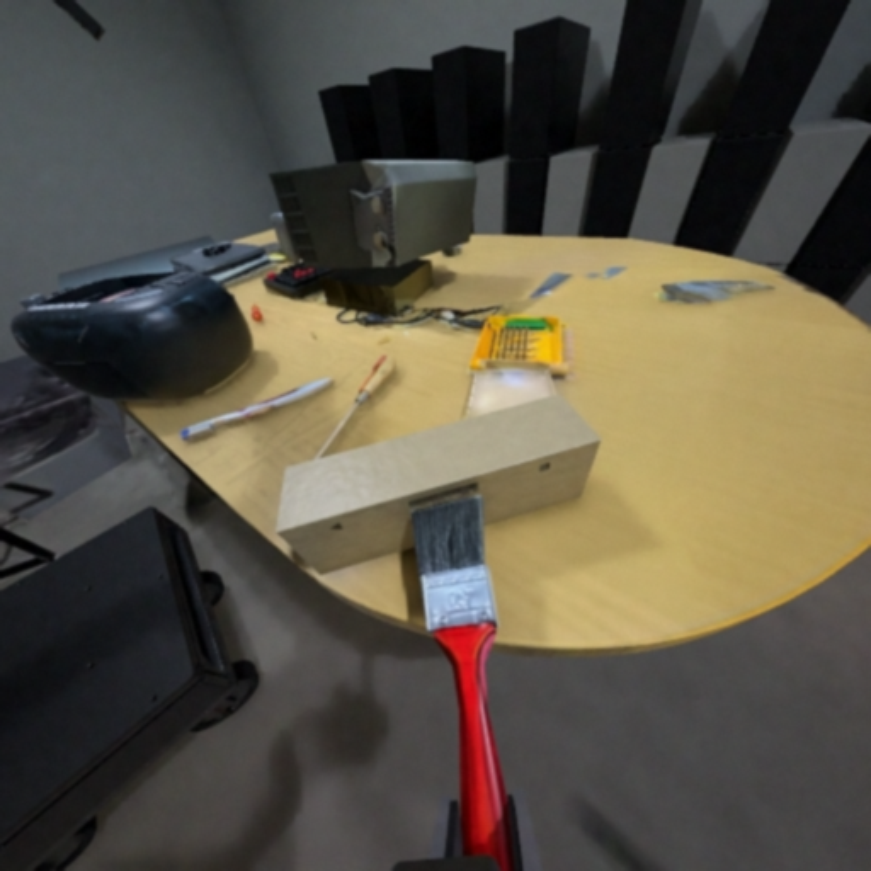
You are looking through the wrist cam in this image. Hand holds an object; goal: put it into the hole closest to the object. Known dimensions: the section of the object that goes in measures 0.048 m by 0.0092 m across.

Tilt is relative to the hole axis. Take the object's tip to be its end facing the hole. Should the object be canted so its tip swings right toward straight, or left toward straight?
Left
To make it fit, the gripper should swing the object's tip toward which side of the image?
Left
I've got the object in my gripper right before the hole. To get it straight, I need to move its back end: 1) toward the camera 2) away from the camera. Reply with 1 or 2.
1
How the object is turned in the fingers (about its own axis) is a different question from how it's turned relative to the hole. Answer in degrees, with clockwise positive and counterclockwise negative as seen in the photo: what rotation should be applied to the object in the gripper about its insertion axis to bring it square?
+7°
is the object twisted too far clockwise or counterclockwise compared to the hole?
counterclockwise
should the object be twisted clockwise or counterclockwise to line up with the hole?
clockwise
